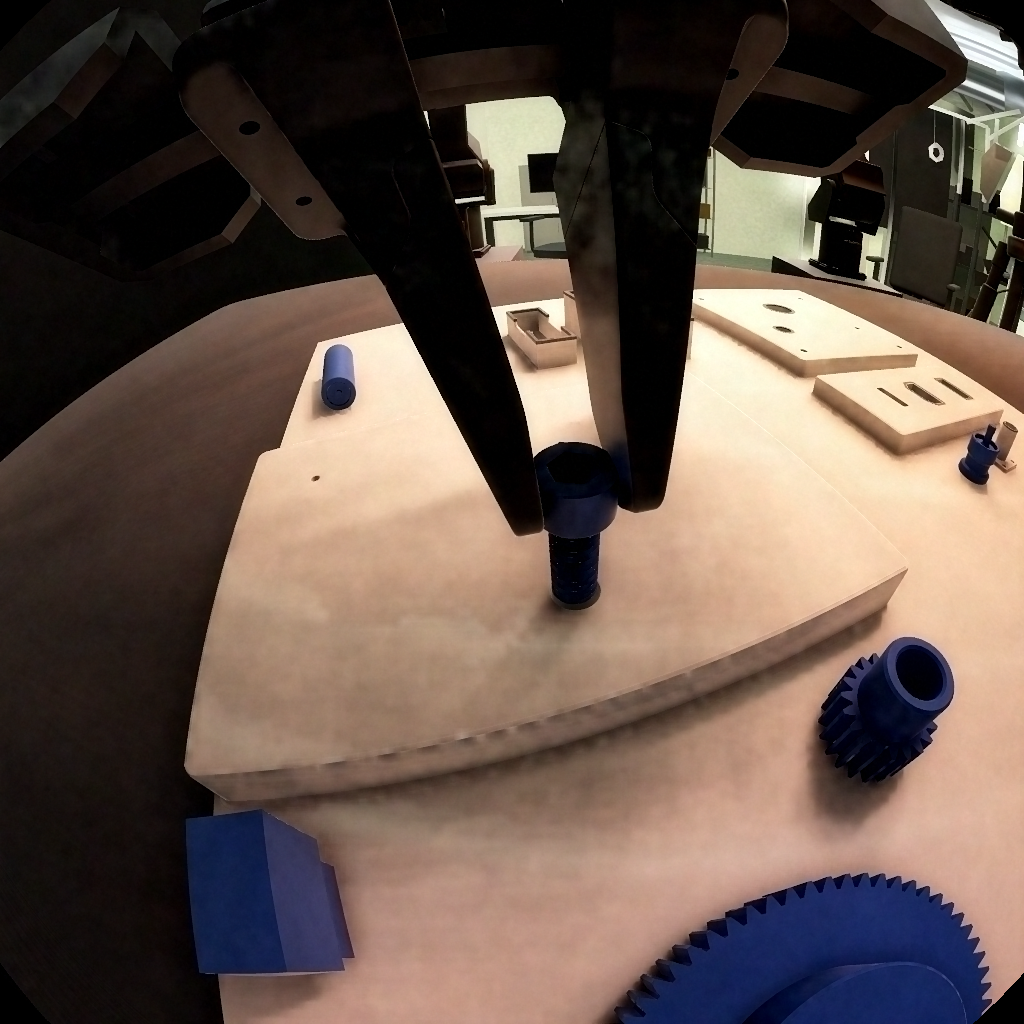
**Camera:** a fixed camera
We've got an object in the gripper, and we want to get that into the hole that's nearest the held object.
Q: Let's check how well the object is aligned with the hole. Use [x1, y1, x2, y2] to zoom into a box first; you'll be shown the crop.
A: [480, 410, 710, 640]
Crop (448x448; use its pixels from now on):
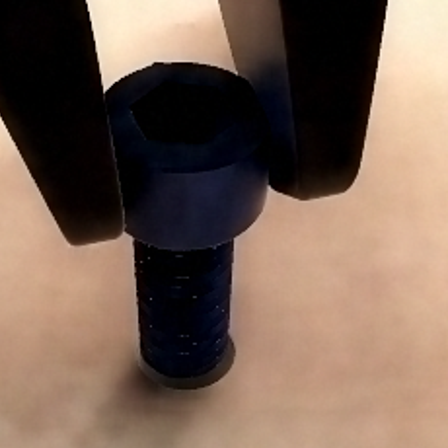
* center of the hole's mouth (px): (185, 350)
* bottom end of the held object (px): (183, 345)
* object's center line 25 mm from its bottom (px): (186, 141)
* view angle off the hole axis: 41°
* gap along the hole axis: 1 mm
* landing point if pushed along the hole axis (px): (183, 351)
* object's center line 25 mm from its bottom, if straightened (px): (186, 123)

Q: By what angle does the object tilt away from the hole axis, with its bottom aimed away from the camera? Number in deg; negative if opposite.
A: +5
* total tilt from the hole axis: 5°
